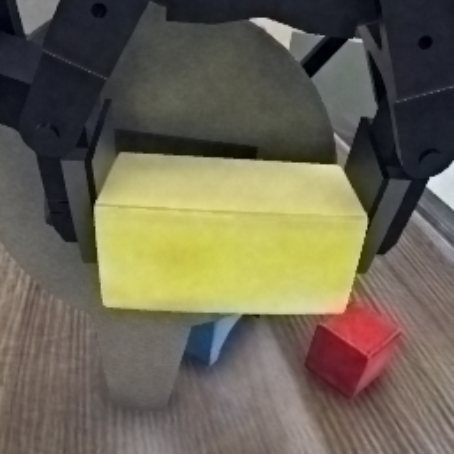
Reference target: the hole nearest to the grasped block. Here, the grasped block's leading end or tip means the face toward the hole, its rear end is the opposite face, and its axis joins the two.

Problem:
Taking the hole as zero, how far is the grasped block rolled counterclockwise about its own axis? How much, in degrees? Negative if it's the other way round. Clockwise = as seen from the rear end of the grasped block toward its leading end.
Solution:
4
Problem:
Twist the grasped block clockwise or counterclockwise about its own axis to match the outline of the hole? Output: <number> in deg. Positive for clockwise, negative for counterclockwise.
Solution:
4
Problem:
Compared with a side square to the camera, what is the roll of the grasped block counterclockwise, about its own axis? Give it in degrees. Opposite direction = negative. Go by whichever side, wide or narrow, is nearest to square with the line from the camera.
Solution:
-9
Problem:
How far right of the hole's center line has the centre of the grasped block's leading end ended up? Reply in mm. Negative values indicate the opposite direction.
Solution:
22.3
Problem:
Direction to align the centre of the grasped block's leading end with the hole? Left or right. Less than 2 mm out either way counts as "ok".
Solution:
Left
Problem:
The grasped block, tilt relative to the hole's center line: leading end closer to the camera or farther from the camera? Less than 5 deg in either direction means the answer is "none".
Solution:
none
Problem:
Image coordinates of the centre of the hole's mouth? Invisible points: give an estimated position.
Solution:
(149, 188)
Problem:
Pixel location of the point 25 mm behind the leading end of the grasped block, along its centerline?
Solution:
(231, 257)
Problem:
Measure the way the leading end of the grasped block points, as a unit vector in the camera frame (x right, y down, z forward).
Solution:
[-0.13, -0.44, 0.89]
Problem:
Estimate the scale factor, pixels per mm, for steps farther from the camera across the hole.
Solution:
3.1
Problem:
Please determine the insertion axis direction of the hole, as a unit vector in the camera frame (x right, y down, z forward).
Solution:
[-0.13, -0.42, 0.90]
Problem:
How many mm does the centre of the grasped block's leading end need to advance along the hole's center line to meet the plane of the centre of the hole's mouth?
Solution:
7.9 mm
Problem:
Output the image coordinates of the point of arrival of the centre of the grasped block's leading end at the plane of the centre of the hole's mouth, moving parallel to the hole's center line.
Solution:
(226, 191)
